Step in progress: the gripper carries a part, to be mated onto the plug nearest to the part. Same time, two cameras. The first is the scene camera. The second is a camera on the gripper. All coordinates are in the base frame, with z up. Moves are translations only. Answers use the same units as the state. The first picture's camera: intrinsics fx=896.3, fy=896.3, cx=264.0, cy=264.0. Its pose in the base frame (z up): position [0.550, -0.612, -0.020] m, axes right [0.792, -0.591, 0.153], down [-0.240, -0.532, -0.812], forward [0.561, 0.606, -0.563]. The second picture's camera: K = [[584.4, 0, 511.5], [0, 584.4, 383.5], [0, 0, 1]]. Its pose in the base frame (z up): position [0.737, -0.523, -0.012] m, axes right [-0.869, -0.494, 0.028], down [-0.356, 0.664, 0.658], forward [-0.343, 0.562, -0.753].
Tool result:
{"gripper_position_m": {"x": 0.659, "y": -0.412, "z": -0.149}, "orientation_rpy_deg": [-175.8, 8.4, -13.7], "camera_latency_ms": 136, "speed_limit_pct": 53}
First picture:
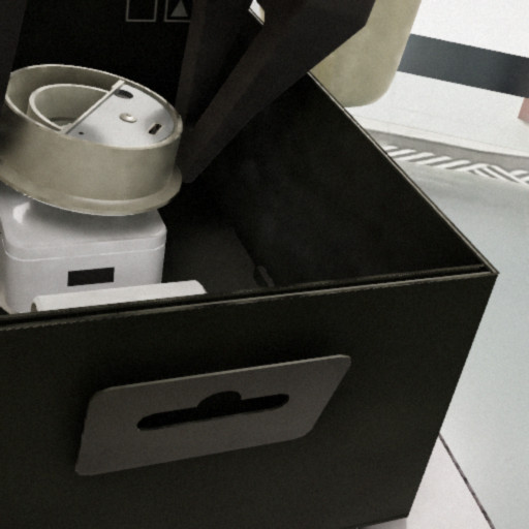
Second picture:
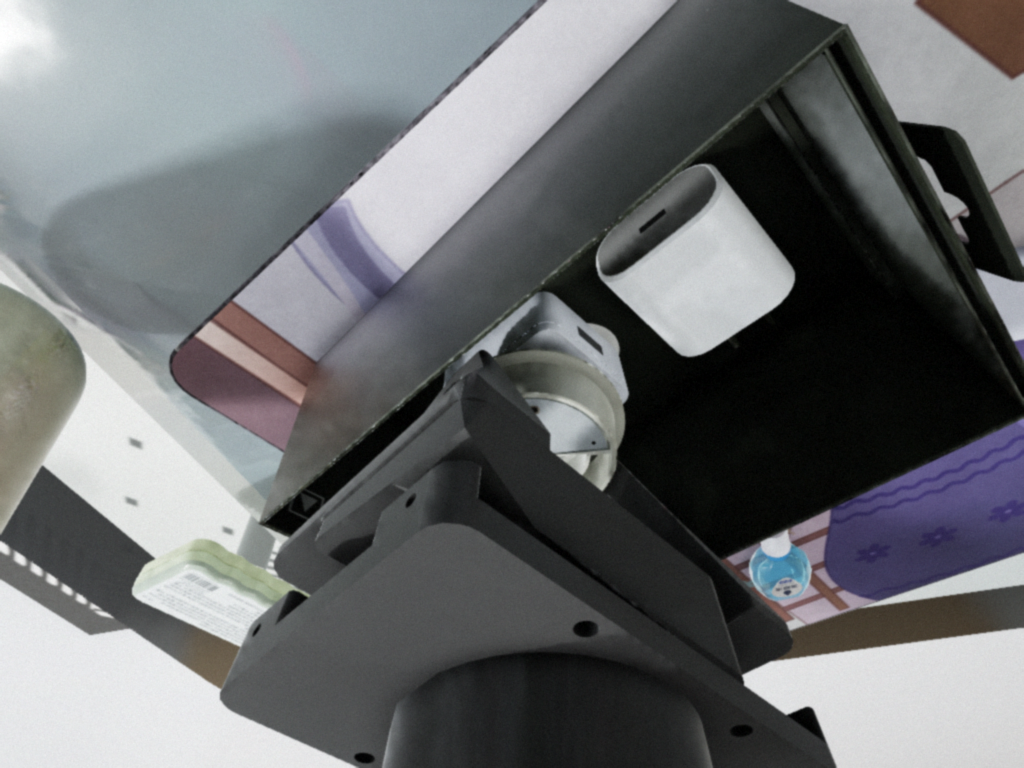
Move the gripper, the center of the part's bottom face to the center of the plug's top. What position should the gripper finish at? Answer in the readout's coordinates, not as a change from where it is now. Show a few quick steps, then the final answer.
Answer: Now at {"x": 0.659, "y": -0.412, "z": -0.149}
Move by {"x": -0.001, "y": 0.003, "z": -0.010}
x: 0.659 - 0.001 = 0.658
y: -0.412 + 0.003 = -0.409
z: -0.149 - 0.010 = -0.159
=> {"x": 0.658, "y": -0.409, "z": -0.159}
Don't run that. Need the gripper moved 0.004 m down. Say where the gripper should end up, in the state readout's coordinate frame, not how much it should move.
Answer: {"x": 0.659, "y": -0.412, "z": -0.153}
